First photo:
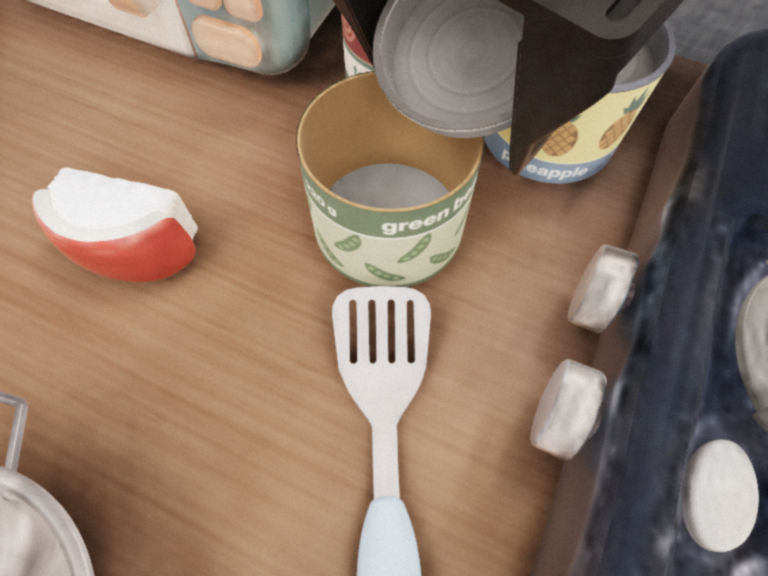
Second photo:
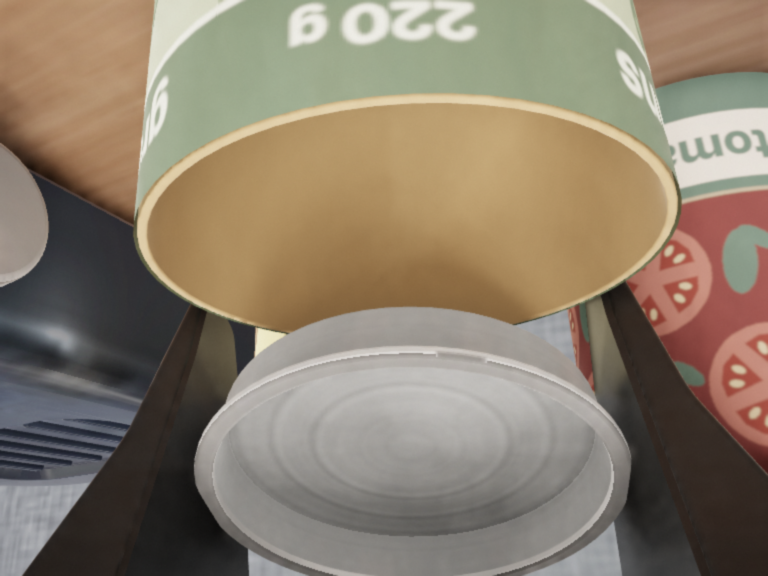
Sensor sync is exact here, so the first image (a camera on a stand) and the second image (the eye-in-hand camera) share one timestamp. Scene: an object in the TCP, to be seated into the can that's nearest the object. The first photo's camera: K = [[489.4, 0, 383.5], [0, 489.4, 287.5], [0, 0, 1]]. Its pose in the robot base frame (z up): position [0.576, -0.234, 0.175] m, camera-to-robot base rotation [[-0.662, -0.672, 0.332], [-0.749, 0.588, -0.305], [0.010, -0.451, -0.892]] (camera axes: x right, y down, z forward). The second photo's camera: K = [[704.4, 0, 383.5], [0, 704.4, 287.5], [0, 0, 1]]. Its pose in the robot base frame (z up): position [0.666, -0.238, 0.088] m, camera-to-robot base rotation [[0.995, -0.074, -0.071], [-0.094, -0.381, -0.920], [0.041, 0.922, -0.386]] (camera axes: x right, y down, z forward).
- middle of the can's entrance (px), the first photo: [390, 135]
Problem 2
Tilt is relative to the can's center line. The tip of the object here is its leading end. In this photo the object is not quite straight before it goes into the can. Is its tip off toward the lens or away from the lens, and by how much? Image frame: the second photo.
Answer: Away from the lens, 24°
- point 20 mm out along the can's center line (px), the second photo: [415, 421]
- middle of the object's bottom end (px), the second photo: [410, 436]
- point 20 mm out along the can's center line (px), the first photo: [391, 86]
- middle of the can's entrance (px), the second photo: [405, 258]
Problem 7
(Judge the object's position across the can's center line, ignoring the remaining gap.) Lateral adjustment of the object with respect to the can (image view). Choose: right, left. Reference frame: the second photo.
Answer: Right
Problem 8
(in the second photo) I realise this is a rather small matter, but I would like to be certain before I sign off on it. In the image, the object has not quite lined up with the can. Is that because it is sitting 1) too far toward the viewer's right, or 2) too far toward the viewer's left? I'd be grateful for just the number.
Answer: 2
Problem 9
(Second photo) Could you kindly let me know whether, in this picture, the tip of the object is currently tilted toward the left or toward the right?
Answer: The tip is tilted toward the right.
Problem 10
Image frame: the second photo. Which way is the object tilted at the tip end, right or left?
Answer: Right
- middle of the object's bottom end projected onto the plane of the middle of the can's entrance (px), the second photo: [405, 346]
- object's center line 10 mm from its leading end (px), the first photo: [471, 34]
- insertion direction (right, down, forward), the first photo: [-0.01, 0.45, 0.89]
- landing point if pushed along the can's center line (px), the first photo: [467, 90]
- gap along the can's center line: 14.9 mm
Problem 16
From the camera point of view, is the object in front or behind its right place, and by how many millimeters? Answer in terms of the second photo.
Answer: Behind, 34.8 mm
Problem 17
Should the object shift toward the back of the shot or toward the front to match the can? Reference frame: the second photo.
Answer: Toward the front
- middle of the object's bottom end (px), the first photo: [475, 54]
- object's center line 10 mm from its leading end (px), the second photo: [410, 492]
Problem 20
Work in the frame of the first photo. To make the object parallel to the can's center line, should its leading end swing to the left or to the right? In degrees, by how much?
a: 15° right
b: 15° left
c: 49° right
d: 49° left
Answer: b
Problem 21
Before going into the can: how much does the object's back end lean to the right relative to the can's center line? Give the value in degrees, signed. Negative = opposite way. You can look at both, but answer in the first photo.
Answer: -15
